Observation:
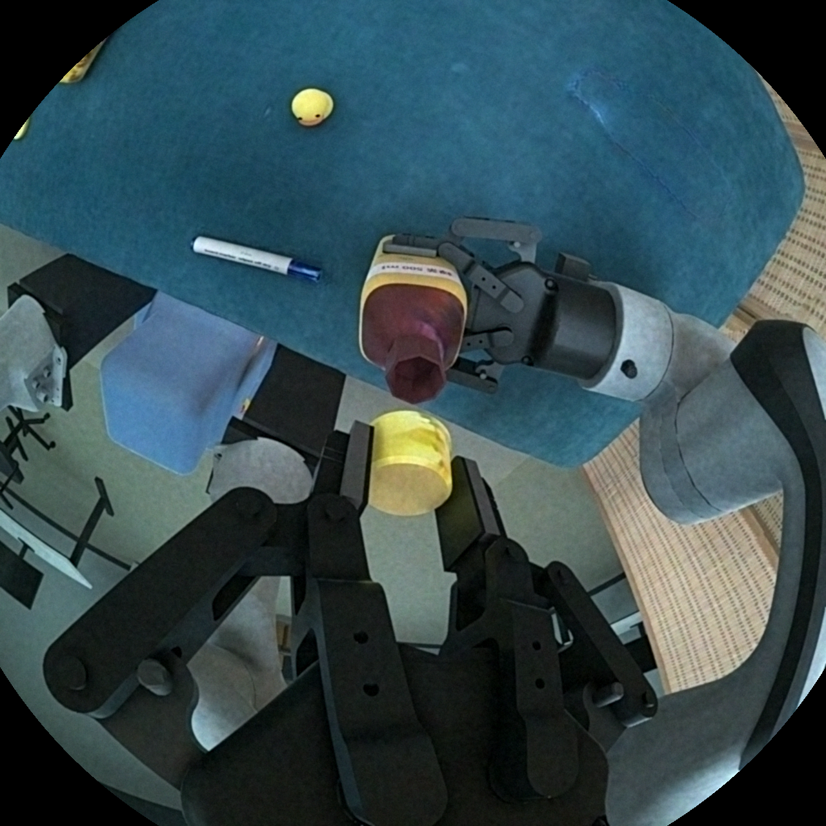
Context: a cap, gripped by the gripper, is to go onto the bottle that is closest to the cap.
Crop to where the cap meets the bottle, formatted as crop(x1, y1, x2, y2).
crop(320, 320, 530, 530)
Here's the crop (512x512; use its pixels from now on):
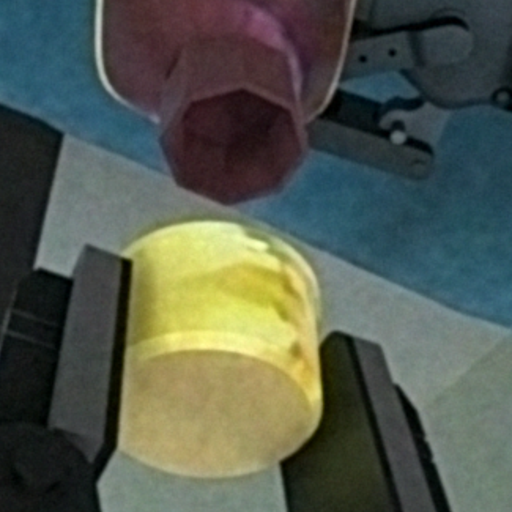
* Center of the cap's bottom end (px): (211, 304)
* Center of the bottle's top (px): (235, 147)
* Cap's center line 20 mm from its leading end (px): (209, 405)
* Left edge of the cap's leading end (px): (103, 306)
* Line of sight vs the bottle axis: 34.3°
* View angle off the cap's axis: 43.0°
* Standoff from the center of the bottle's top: 34.9 mm
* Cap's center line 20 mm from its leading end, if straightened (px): (213, 408)
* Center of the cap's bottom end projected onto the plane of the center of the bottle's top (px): (208, 170)
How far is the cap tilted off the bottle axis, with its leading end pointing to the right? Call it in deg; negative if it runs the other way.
1.6
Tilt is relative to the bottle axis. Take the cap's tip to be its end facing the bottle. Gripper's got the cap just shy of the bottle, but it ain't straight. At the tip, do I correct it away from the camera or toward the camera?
Toward
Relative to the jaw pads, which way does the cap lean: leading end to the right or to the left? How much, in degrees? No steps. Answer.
Right, 0.3°
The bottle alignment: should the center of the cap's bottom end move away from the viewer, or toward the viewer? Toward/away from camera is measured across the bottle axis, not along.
Toward
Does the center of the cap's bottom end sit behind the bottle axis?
Yes
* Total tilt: 2.8°
